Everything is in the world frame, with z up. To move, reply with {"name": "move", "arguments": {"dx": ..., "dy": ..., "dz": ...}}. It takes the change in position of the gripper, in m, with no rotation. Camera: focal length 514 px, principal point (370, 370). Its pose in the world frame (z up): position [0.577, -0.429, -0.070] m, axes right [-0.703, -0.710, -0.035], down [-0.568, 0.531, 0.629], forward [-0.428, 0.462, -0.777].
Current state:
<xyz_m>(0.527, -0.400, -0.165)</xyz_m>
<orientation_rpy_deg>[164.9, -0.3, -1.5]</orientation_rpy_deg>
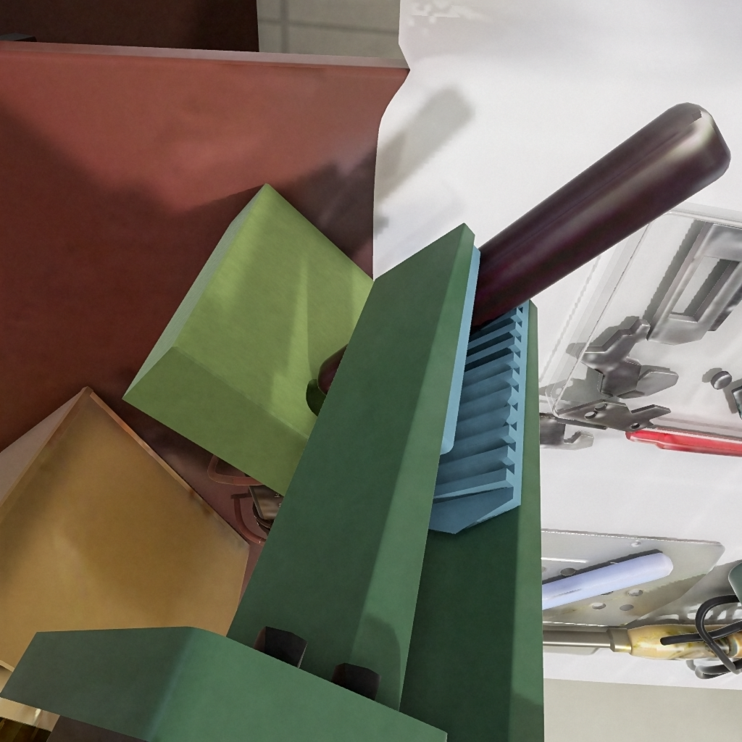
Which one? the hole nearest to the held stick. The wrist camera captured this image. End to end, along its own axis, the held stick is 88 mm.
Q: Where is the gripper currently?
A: (0.527, -0.400, -0.165)
